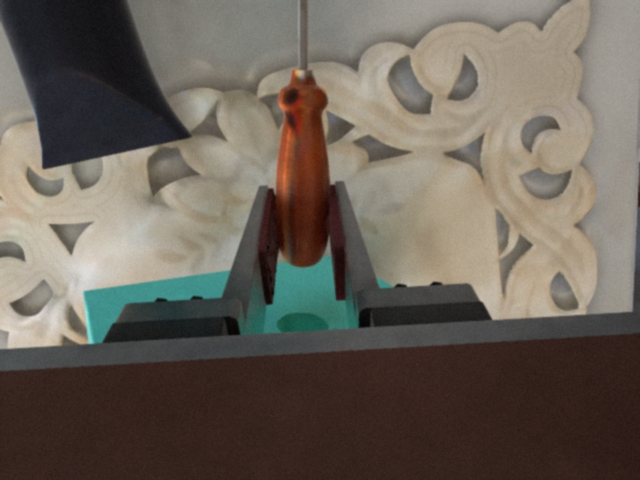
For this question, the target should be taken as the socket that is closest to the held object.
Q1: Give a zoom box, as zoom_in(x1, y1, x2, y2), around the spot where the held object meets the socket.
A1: zoom_in(170, 60, 560, 450)
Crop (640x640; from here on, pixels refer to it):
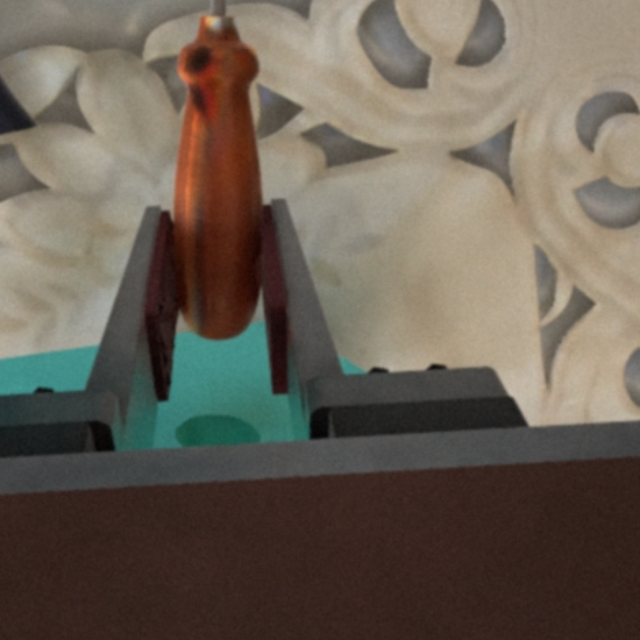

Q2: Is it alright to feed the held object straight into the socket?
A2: Not yet. Swing the held object's back end 4° right and 5° farther from the camera, pivoting on its leading end. Shift the held object 0.21 cm right and 0.25 cm farther from the camera. Then guide it straight in.

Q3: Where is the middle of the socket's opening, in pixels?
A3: [218, 435]

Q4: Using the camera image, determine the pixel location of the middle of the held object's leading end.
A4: [218, 333]

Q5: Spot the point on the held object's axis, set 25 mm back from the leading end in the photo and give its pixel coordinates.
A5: [218, 233]

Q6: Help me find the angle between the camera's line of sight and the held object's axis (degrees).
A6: 63

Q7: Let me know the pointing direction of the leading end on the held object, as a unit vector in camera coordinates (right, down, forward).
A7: [-0.02, 0.92, 0.40]

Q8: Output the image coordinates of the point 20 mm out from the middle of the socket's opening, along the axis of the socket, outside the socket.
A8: [224, 364]

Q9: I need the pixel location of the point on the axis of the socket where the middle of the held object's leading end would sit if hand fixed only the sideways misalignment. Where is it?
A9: [227, 330]

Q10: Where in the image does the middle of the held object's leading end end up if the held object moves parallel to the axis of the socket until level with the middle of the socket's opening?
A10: [209, 439]

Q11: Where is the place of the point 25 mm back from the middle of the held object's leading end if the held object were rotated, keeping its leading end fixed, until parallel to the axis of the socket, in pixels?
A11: [226, 231]
